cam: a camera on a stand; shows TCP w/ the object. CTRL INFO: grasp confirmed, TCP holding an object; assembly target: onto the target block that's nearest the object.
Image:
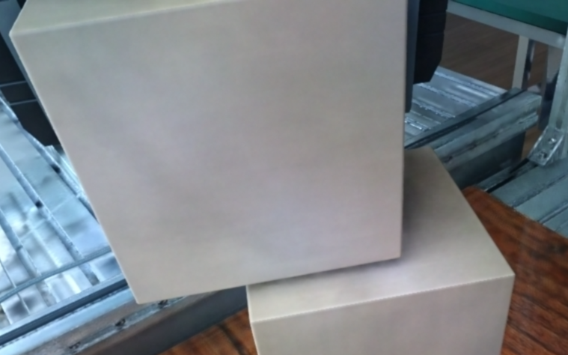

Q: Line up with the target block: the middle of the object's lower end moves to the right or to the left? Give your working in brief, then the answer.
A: Leading end at [259, 201], target block at [355, 218]
Gap along the axis ≈ 4.2 mm
Pushed straight on, it lands at [261, 214]
Its miss has a component of 92.7 px to the left
Scale that way ≈ 3.87 px/mm
Offset = 92.7 / 3.87 = 24.0 mm
Answer: Right
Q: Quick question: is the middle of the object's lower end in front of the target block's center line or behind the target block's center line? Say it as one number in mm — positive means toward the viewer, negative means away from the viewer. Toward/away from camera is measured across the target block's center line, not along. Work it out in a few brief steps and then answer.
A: Leading end at [259, 201], target block at [355, 218]
Gap along the axis ≈ 4.2 mm
Pushed straight on, it lands at [261, 214]
Its miss has a component of 15.6 px away from the viewer
Scale that way ≈ 2.24 px/mm
Offset = 15.6 / 2.24 = 7.0 mm
Answer: -7.0
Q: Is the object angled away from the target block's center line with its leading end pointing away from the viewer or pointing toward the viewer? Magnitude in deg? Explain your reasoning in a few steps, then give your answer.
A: Leading end at [259, 201]
30 mm back along its center line: [236, 91]
If it were straight, that would be at [238, 87]
The difference has a component of 3.4 px toward the viewer
At about 1.86 px/mm, that's 3.4 / 1.86 = 1.8 mm
Its rear end leans asin(1.8 / 30) = 3° that way, so its leading end points away from the viewer
Answer: Away, 3°
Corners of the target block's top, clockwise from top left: [232, 176], [432, 144], [518, 274], [248, 323]
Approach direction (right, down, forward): [0.09, 0.72, 0.68]
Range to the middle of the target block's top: 14.7 cm
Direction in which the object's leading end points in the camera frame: [0.09, 0.68, 0.73]
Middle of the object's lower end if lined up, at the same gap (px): [355, 205]
